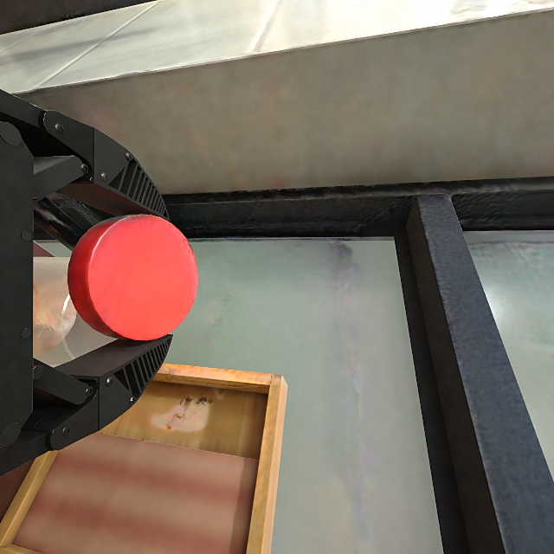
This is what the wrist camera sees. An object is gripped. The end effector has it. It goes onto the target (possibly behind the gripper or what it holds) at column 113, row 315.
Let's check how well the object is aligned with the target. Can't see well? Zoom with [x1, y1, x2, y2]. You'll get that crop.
[0, 100, 340, 440]
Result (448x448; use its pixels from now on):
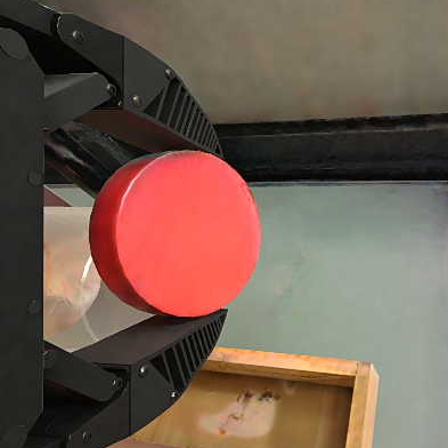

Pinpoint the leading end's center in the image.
[180, 233]

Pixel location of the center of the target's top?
[149, 283]

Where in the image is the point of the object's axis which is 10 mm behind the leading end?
[195, 233]

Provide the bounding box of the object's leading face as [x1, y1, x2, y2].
[88, 153, 239, 314]

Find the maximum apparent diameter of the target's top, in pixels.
146

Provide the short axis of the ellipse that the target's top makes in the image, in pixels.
112

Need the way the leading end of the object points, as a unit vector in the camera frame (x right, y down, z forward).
[-0.91, 0.01, 0.42]

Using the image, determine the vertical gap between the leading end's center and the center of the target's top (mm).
16.9

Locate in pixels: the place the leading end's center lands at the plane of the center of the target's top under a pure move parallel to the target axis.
[148, 232]

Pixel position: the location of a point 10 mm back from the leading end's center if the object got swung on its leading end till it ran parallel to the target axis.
[199, 234]

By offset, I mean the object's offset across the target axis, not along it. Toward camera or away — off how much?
3.5 mm toward the camera.

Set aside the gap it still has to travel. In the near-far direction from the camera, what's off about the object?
It's too near the camera.

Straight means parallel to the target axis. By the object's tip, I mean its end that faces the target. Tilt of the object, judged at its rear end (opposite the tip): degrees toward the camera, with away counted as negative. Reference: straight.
14°

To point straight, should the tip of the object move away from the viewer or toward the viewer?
toward
